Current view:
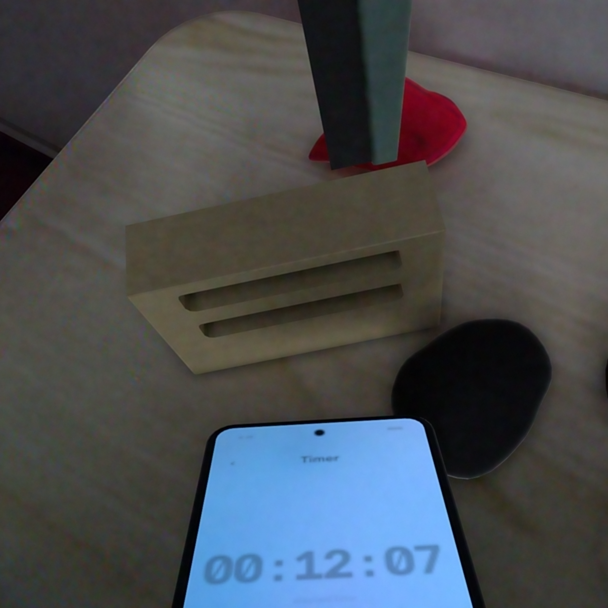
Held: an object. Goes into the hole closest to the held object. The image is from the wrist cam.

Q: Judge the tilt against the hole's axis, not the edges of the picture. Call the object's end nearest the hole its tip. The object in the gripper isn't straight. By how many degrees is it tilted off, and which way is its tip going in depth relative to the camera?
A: 36°, tip away from the camera

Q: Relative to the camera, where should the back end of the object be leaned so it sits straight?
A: Away from the camera

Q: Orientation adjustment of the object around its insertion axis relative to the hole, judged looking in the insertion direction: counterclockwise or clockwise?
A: counterclockwise

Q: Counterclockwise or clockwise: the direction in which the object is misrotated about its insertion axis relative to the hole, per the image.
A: clockwise

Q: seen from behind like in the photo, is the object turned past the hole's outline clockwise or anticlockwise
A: clockwise

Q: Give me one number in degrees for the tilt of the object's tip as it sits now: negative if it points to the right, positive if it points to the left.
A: -4°

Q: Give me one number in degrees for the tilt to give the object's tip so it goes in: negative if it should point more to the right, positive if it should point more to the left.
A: +4°

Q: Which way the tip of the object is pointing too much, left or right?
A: It points too much to the right.
